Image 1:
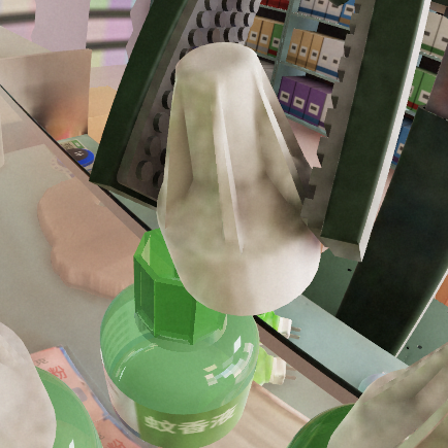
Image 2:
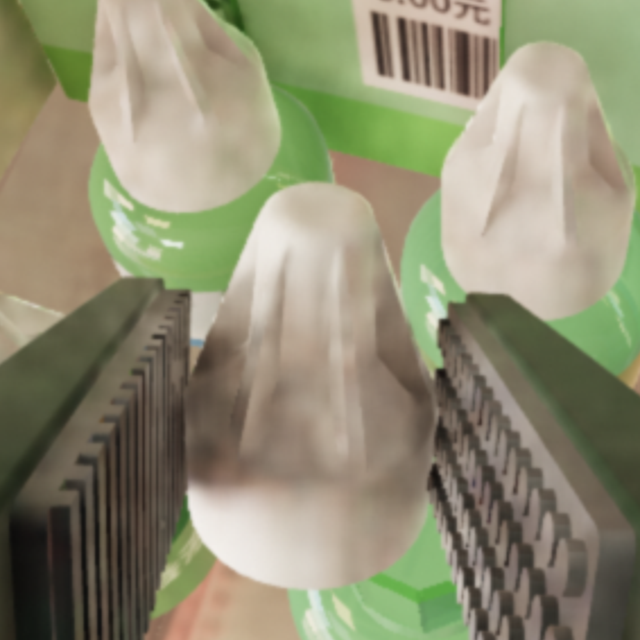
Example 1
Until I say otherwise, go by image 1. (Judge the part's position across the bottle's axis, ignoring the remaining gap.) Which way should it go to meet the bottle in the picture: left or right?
Left
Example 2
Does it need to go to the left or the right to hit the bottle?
left
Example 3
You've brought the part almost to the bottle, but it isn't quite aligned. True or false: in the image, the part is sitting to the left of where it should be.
False
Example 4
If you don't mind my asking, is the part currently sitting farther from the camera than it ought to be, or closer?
closer
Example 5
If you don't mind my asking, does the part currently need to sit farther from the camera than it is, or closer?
farther
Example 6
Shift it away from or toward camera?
Away
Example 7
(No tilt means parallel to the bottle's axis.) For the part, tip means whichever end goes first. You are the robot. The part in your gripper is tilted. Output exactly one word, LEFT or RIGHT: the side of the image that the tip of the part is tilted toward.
RIGHT
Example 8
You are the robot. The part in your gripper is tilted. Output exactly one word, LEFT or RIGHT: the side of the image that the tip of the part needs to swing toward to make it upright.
LEFT
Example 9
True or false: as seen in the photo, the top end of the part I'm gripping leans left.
True
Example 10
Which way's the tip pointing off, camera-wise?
Away from the camera.
